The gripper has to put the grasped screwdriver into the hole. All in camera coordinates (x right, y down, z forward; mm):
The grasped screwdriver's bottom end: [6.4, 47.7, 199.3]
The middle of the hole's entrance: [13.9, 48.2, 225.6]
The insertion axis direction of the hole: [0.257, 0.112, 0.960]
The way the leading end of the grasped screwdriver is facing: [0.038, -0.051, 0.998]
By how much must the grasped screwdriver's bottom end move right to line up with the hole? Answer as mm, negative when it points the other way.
0.5

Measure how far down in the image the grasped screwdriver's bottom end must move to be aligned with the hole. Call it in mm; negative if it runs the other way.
-2.6

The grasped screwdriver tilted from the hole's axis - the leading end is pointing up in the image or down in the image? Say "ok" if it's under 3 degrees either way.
Up

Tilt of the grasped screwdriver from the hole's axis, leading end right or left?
Left
